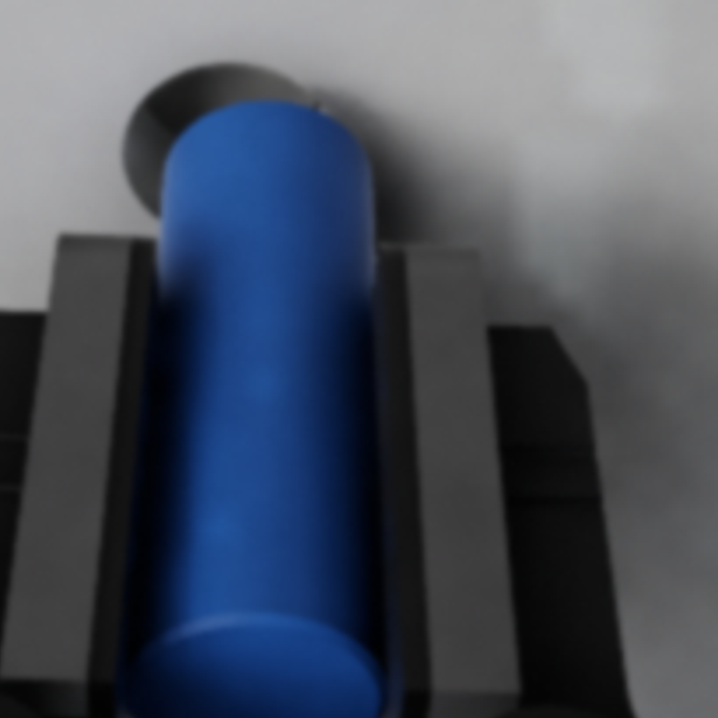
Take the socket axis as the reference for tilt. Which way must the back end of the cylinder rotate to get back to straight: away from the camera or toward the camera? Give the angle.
Toward the camera, 7°

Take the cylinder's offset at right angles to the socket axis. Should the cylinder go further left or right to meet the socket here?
left
